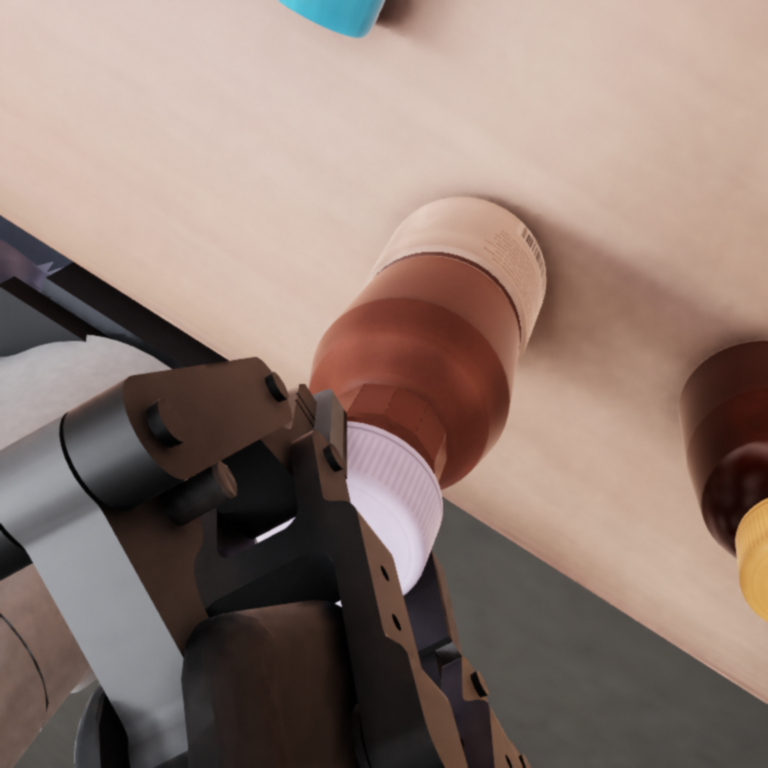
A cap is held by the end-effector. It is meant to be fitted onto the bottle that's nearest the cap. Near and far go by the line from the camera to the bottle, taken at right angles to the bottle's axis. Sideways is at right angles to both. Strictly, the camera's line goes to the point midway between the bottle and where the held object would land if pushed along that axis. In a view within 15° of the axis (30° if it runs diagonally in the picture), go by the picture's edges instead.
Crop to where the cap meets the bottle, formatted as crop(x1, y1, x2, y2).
crop(220, 230, 550, 560)
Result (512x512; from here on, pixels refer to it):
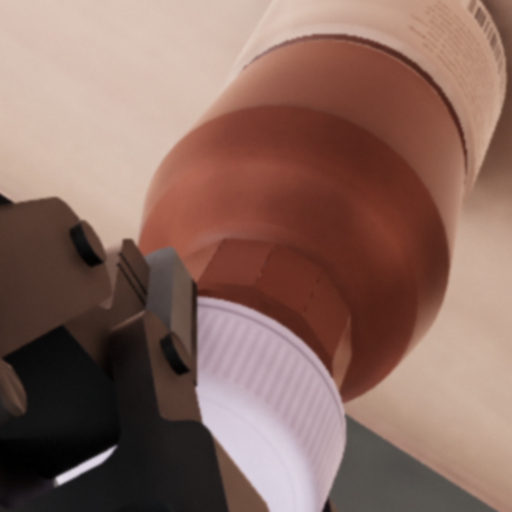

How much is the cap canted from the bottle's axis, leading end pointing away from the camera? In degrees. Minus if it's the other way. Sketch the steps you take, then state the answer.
If it were straight, the cap would be seen about 40° from end-on
It's seen about 41° from end-on
Its rear end leans 41 - 40 = 1° further from the camera, so its leading end points nearer to the camera
Answer: -1

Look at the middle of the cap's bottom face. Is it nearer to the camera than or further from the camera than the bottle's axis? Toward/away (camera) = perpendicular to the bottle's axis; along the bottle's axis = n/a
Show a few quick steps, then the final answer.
Leading end at (216, 406), bottle at (232, 372)
Gap along the axis ≈ 16.7 mm
Pushed straight on, it lands at (245, 348)
Its miss has a component of 27.0 px nearer to the camera
Scale that way ≈ 4.74 px/mm
Offset = 27.0 / 4.74 = 5.7 mm
Answer: nearer
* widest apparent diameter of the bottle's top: 210 px
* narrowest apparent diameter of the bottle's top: 165 px
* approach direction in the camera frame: [0.26, -0.46, 0.85]
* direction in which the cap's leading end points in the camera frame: [0.26, -0.48, 0.84]
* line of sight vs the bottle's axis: 38°
